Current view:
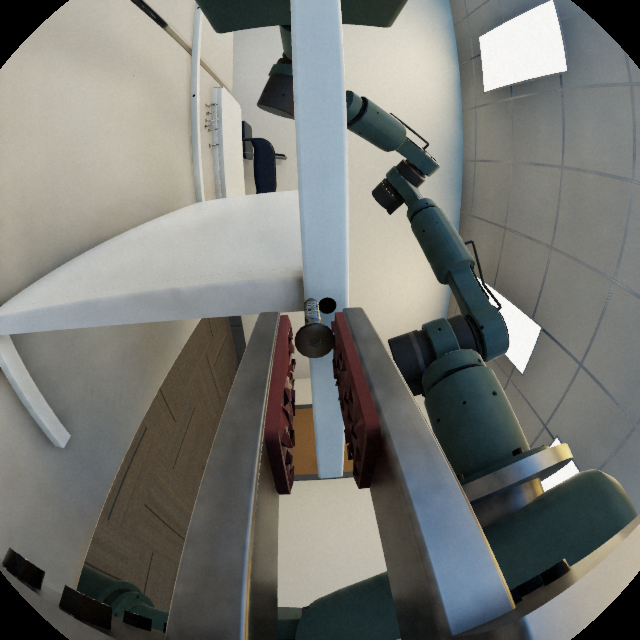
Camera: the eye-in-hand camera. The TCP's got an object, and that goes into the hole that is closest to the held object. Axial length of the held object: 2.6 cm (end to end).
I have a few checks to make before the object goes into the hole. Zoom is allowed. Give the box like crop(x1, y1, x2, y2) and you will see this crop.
crop(260, 270, 360, 370)
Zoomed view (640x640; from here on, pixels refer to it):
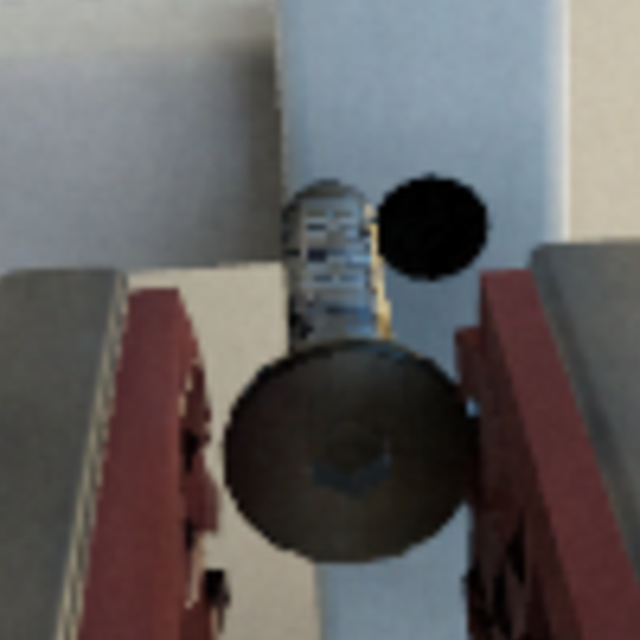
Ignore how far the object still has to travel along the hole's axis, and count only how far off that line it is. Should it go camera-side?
No.
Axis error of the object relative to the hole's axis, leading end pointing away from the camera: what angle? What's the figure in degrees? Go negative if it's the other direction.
5
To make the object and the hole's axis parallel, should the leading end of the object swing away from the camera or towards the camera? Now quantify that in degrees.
Towards, 5°
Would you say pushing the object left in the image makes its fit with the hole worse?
Yes
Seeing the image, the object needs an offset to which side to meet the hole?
The right
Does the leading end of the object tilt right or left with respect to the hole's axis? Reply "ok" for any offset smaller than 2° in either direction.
ok
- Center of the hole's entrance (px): [430, 228]
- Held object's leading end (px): [327, 218]
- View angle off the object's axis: 22°
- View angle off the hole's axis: 28°
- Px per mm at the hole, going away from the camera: 16.4
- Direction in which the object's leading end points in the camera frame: [-0.06, -0.42, 0.90]
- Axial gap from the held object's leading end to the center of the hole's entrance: 1.6 mm
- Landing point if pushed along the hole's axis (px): [326, 205]
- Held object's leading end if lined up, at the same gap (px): [433, 242]
